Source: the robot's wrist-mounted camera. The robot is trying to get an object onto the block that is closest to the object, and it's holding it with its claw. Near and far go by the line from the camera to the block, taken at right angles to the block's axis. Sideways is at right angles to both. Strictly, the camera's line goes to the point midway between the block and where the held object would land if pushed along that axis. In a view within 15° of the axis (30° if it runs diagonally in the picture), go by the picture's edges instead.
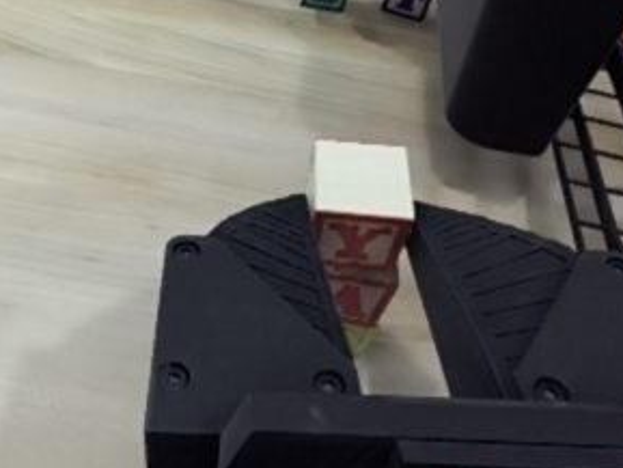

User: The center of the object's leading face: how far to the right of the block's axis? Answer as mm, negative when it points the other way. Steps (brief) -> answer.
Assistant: Bottom at (346, 231), block at (355, 241)
Gap along the axis ≈ 3.1 mm
Pushed straight on, it lands at (344, 236)
Its miss has a component of 12.5 px left
Scale that way ≈ 2.97 px/mm
Offset = 12.5 / 2.97 = 4.2 mm
Answer: -4.2
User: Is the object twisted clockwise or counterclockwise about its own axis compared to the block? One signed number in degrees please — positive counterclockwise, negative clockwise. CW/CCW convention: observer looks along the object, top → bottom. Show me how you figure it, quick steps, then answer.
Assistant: Across its bottom, its midline runs from (304, 227) to (389, 235)
Matched to the block, that would run from (304, 226) to (389, 235)
So it's rolled about 1° counterclockwise
Answer: +1
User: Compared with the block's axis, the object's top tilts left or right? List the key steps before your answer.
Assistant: Bottom at (346, 231)
20 mm back along its center line: (357, 194)
If it were straight, that would be at (363, 193)
The difference has a component of 5.4 px left
At about 3.2 px/mm, that's 5.4 / 3.2 = 1.7 mm
Its top leans asin(1.7 / 20) = 5° that way, so its bottom points right
Answer: Left
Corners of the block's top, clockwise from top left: (314, 201), (394, 215), (400, 286), (313, 270)
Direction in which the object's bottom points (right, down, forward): [-0.02, 0.66, 0.75]
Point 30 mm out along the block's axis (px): (383, 184)
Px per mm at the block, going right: 3.0
